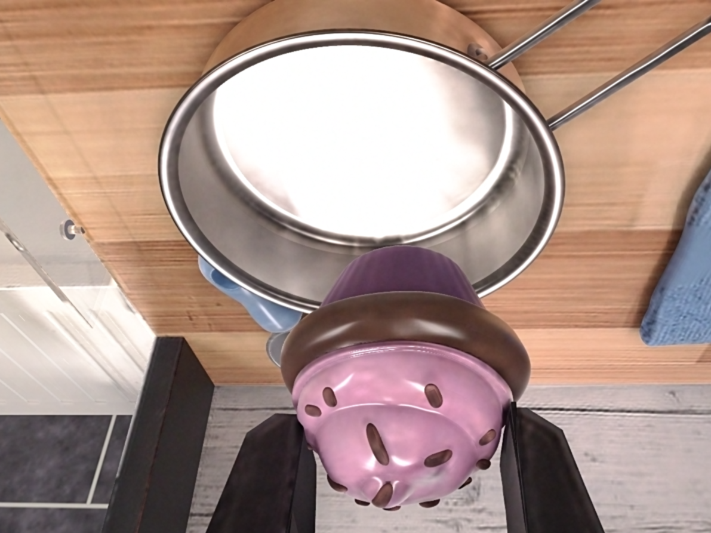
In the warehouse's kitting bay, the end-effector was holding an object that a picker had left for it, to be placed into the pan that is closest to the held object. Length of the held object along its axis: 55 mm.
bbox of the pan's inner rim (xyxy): [174, 48, 545, 312]
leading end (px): (401, 284)
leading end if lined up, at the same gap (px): (353, 271)
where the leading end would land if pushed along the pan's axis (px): (402, 226)
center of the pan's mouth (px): (356, 212)
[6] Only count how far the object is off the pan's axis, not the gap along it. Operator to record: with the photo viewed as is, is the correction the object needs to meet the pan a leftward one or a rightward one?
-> Leftward
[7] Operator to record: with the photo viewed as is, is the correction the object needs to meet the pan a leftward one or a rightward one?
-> Leftward
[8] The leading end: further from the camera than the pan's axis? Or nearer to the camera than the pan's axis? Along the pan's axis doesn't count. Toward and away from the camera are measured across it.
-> further
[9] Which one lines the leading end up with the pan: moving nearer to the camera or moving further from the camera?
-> nearer
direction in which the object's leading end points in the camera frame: [0.03, -0.78, 0.62]
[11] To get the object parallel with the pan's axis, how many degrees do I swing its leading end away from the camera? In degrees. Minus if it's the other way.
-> -3
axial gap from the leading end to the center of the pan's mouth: 18 mm
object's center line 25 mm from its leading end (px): (402, 376)
